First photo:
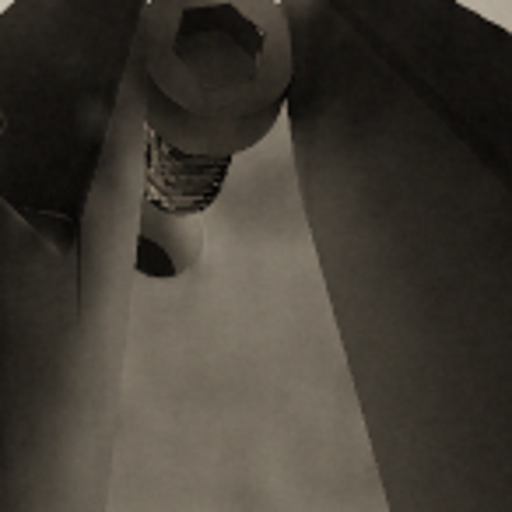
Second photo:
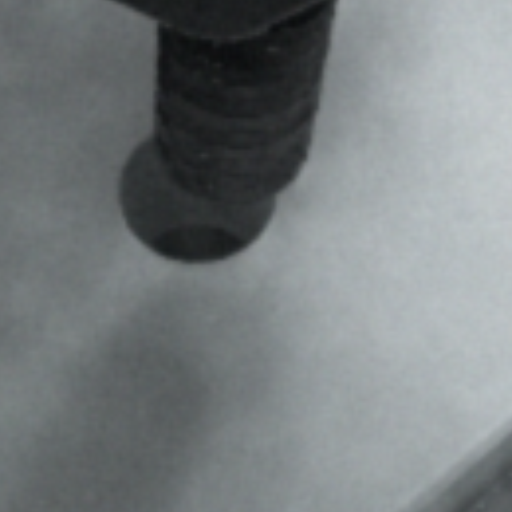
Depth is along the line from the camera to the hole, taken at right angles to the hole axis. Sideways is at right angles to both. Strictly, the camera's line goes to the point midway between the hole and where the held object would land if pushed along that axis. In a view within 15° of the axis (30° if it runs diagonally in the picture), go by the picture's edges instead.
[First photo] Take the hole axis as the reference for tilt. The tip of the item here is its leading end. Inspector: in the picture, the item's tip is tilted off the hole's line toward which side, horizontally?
Right
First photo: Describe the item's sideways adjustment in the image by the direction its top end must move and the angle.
Right, 4°
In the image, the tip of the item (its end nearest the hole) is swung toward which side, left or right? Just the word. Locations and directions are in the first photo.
right
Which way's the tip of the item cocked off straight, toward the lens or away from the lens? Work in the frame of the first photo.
Away
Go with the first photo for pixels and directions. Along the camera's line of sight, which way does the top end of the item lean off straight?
Toward the camera
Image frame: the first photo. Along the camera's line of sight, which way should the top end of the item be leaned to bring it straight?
Away from the camera
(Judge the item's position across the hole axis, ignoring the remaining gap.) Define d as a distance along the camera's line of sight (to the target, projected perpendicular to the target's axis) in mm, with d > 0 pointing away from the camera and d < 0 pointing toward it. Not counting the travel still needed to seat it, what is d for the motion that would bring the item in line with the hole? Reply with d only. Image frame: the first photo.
-2.3
